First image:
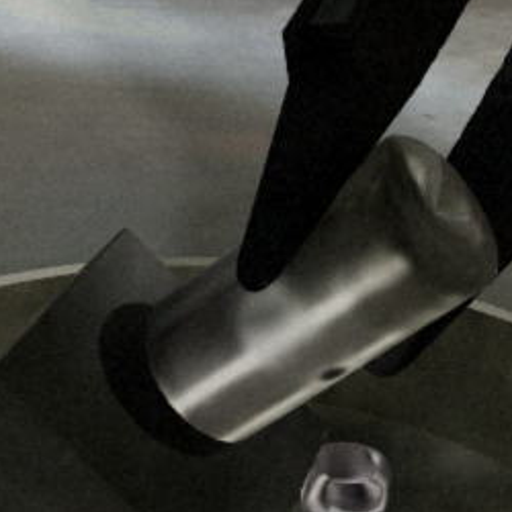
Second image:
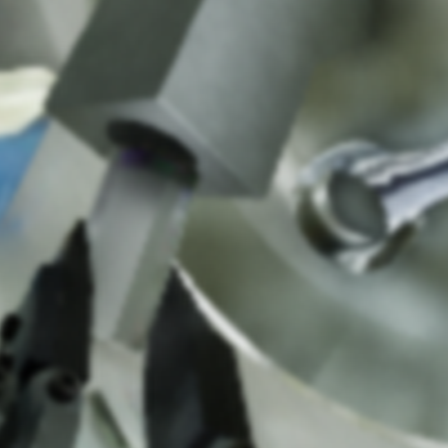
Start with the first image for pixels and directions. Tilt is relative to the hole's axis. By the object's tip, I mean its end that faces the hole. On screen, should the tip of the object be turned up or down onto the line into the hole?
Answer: down

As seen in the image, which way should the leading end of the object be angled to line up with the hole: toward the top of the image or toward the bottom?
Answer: bottom

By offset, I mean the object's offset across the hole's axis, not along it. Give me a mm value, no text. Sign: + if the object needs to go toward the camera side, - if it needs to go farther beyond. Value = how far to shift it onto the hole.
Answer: 2.6

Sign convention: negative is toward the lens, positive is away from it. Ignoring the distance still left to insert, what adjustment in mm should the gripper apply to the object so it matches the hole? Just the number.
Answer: -2.6

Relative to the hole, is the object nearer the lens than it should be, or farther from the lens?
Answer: Farther

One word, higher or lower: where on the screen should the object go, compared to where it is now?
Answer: higher

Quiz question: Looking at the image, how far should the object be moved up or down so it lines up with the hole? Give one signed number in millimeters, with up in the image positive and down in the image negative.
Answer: +2.0 mm

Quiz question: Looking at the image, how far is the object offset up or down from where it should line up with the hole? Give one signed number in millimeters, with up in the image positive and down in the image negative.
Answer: -2.0 mm
